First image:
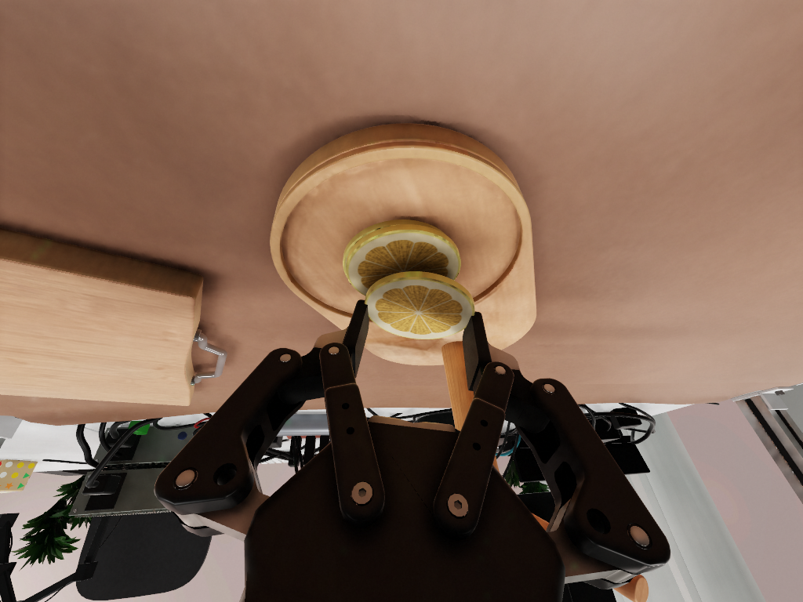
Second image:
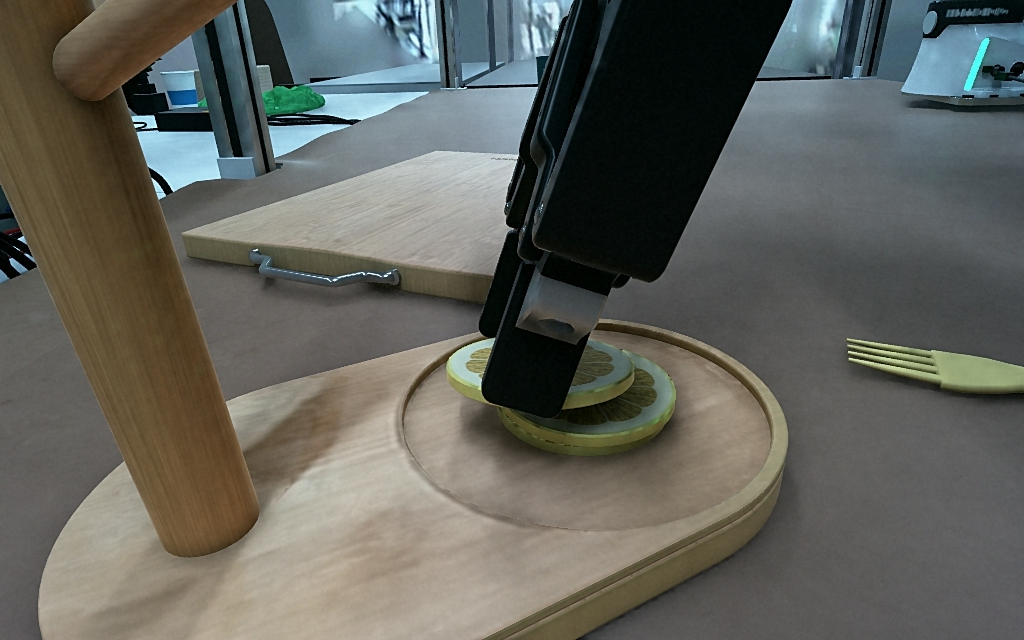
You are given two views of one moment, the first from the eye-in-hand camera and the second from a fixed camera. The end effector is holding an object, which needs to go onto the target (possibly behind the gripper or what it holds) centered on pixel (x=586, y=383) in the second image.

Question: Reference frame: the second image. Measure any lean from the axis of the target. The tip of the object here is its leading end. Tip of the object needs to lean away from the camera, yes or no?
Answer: Yes
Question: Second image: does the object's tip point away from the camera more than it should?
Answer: no
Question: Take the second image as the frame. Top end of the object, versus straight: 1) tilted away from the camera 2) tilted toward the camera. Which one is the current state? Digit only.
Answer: 1
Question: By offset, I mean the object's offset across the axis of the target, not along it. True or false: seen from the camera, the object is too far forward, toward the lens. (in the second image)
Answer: True
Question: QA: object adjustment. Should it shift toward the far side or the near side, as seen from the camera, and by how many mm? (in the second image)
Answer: Far side, 10.6 mm
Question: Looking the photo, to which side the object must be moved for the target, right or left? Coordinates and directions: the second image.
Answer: Right
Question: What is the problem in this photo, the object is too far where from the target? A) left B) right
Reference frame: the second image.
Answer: A
